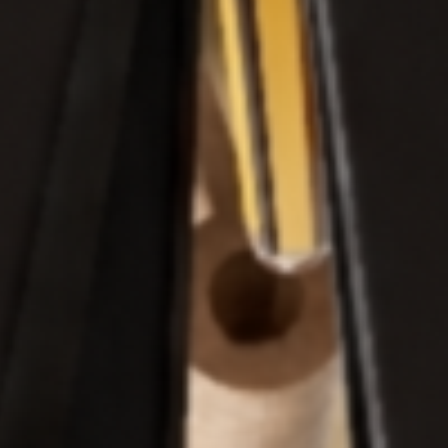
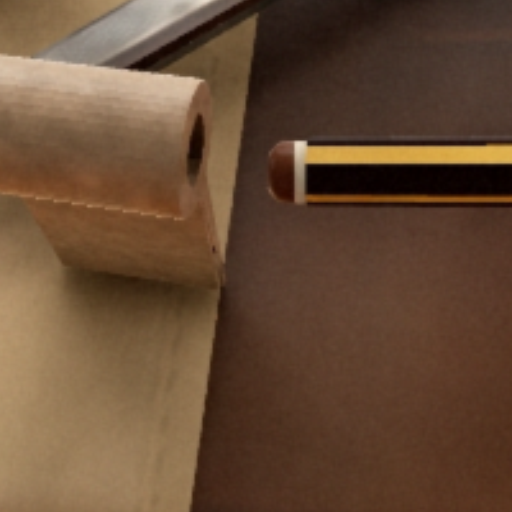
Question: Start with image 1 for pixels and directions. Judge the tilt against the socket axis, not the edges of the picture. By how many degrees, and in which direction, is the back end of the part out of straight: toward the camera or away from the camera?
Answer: 5°, toward the camera
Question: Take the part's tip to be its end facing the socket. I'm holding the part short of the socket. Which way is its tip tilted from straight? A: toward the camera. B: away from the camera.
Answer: B
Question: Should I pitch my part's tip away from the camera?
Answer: No.
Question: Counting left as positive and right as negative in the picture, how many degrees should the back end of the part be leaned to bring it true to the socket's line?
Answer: -6°
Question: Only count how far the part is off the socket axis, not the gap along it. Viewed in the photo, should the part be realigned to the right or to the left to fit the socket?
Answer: Left
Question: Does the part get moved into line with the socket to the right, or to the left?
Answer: left
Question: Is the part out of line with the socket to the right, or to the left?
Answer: right
